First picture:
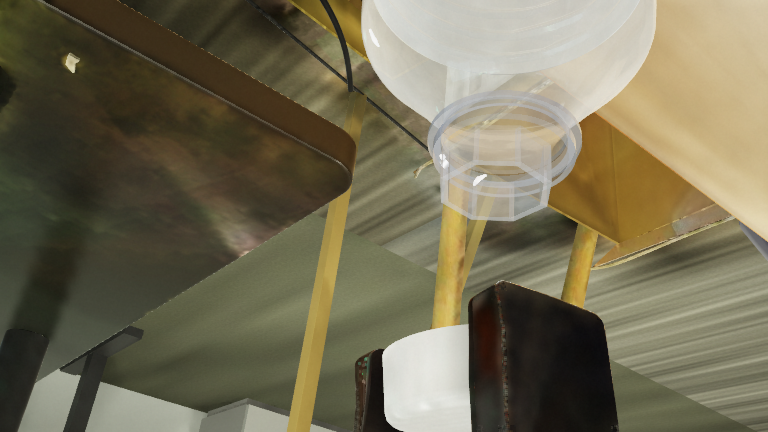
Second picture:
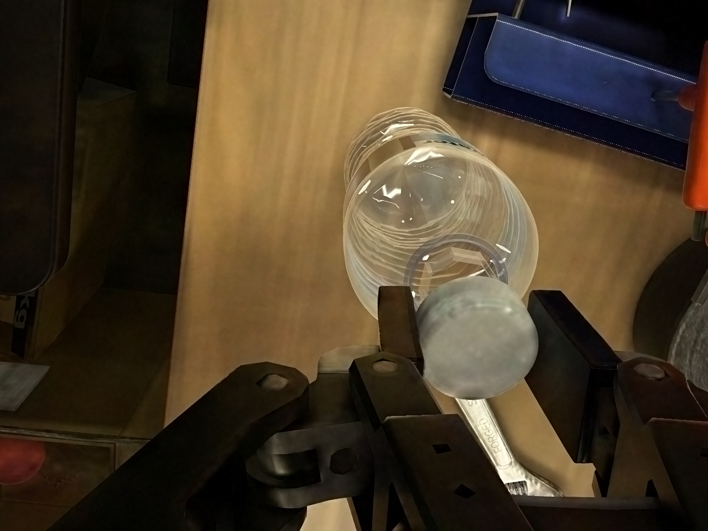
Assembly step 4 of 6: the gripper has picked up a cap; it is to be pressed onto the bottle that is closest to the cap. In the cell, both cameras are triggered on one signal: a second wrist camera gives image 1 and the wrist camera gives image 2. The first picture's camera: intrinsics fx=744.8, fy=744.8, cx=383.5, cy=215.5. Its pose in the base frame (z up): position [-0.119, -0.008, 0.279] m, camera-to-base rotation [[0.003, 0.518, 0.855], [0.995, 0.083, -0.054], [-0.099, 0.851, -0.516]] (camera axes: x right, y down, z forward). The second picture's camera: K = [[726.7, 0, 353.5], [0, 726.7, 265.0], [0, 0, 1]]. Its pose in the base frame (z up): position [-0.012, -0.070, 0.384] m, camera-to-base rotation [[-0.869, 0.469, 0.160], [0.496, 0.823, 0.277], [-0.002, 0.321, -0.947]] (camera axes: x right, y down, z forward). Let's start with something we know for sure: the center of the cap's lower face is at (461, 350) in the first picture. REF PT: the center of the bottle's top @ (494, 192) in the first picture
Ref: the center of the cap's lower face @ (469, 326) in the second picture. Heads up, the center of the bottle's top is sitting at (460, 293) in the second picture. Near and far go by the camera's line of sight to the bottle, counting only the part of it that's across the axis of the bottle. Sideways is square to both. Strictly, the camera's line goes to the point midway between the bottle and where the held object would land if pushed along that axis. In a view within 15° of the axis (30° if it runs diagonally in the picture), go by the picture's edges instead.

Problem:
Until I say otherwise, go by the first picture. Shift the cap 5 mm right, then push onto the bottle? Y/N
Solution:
No. Tilt the cap's back end 10 degrees left and 5 degrees toward the camera, pivoting on its leading end. Then make that move, and push it straight on.
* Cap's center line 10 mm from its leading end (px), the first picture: (469, 410)
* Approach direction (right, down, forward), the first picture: [0.10, -0.85, 0.52]
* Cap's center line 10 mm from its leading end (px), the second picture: (477, 353)
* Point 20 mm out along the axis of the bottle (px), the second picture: (471, 322)
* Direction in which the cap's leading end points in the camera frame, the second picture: [-0.03, -0.49, 0.87]
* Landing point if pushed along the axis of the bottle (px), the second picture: (451, 279)
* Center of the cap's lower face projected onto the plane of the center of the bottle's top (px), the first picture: (469, 191)
